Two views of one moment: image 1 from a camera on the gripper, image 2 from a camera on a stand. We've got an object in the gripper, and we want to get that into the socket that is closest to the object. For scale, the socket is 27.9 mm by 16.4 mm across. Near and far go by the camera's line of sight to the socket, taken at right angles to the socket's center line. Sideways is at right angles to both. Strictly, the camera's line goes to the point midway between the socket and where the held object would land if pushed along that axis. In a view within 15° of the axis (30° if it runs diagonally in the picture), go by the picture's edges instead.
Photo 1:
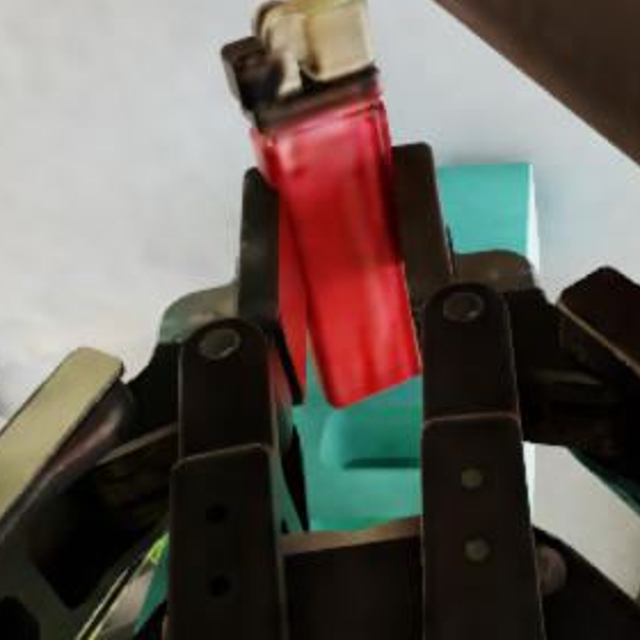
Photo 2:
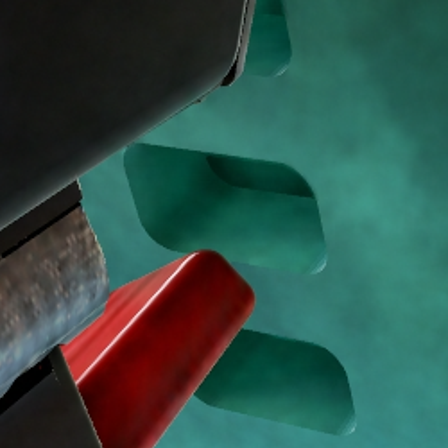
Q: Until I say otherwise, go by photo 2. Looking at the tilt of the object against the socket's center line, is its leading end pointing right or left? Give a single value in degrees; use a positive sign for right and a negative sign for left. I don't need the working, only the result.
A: -4
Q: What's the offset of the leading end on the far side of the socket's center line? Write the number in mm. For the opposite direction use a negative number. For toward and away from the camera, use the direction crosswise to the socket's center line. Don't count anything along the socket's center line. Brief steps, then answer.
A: Photo 2: leading end at (188, 290), socket at (223, 208)
Photo 1: leading end at (374, 383), socket at (388, 437)
Let g be the gap along the axis, d the offset away from photo 2's camera, and s the offset to the right in photo 2
s ≈ 3.8 mm
In photo 2 it looks 9.6 mm out along the axis: 0.74 g + 0.67 d - 0.01 s = 9.6
In photo 1 it looks -0.2 mm across the axis (right is positive): 0.88 d - 0.47 s = -0.2
Solving: g = 11.4 mm, d = 1.8 mm
=> 1.8
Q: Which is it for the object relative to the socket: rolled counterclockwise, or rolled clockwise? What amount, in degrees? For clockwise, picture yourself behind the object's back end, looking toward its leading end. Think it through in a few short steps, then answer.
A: Across its leading end, its midline runs from (162, 262) to (213, 317)
Matched to the socket, that would run from (179, 260) to (197, 319)
So it's rolled about 32° counterclockwise
=> counterclockwise, 32 deg
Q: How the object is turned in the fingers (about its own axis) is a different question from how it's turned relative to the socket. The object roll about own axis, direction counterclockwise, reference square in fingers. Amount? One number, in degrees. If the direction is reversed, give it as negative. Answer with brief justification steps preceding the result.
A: Across its leading end, its midline runs from (162, 262) to (213, 317)
Square in the fingers, that would run from (173, 259) to (203, 319)
So it's rolled about 21° counterclockwise
=> 21
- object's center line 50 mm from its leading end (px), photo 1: (318, 163)
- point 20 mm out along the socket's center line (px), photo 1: (371, 366)
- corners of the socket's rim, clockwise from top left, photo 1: (328, 408), (460, 405), (454, 468), (314, 470)
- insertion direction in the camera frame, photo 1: [0.14, 0.76, 0.63]
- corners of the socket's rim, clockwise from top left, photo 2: (116, 139), (311, 165), (331, 278), (146, 246)
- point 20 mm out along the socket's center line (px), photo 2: (127, 306)
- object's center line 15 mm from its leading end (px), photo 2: (116, 381)
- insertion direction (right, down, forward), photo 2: [0.36, -0.49, 0.79]
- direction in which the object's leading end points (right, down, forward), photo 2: [0.33, -0.55, 0.77]
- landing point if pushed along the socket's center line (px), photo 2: (239, 235)
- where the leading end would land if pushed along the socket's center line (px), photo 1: (384, 422)
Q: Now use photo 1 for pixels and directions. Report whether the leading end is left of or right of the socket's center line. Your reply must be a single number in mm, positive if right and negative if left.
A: -0.2
